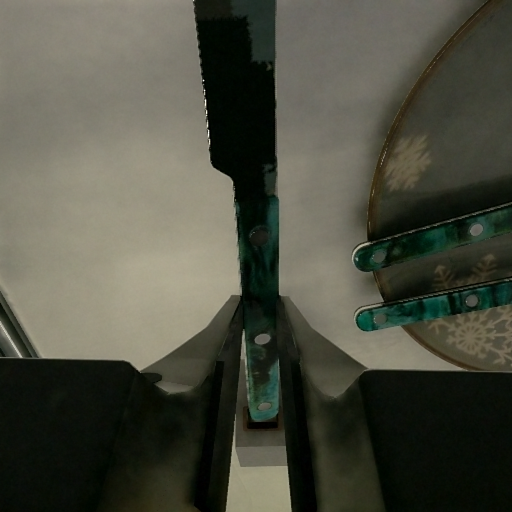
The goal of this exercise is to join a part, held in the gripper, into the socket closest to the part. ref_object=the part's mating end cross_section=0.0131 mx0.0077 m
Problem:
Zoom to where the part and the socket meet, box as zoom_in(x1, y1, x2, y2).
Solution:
zoom_in(200, 340, 300, 440)
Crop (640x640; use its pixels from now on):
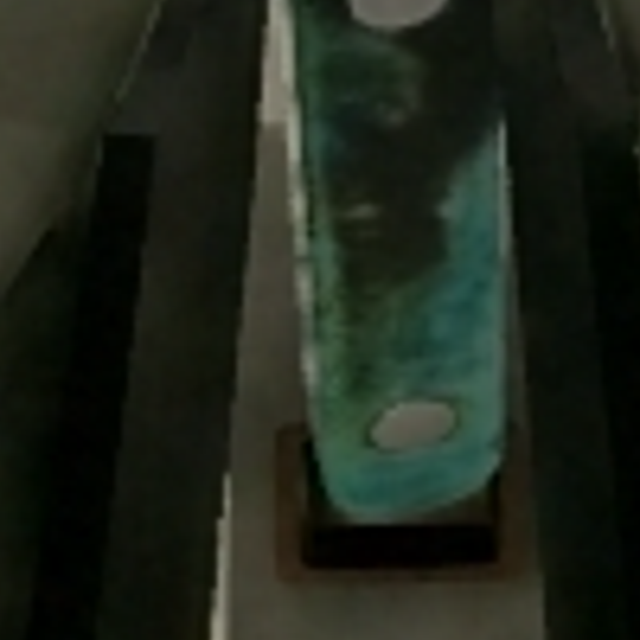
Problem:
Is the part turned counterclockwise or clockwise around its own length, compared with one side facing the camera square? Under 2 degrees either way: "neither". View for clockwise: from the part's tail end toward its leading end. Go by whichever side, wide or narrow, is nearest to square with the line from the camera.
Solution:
Counterclockwise
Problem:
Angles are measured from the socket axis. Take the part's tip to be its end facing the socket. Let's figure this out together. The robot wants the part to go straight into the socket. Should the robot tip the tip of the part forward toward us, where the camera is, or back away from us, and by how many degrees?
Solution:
Back away from us, 13 degrees.
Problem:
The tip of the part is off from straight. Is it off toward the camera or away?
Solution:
toward
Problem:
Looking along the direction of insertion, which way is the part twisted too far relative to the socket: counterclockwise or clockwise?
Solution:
counterclockwise
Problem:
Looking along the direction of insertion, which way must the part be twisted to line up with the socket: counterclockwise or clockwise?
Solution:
clockwise
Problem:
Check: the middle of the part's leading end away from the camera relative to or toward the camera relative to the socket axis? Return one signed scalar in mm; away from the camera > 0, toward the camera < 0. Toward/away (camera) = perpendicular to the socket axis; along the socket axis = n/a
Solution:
1.7
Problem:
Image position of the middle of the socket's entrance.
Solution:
(399, 500)
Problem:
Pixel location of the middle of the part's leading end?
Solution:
(405, 471)
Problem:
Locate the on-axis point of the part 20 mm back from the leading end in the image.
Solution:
(400, 318)
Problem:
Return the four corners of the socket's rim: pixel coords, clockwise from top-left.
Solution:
(297, 437), (498, 432), (504, 565), (297, 570)
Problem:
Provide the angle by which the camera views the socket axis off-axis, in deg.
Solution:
16 degrees
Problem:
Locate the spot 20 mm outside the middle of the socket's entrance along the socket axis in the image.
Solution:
(395, 412)
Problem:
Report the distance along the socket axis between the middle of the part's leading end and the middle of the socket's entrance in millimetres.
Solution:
0.9 mm
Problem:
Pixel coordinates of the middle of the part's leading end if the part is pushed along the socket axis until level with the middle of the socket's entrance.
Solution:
(405, 475)
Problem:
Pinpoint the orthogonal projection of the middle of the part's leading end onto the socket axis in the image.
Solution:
(399, 496)
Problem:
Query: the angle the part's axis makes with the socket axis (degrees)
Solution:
13 degrees
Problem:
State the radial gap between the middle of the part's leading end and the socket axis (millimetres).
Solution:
1.8 mm
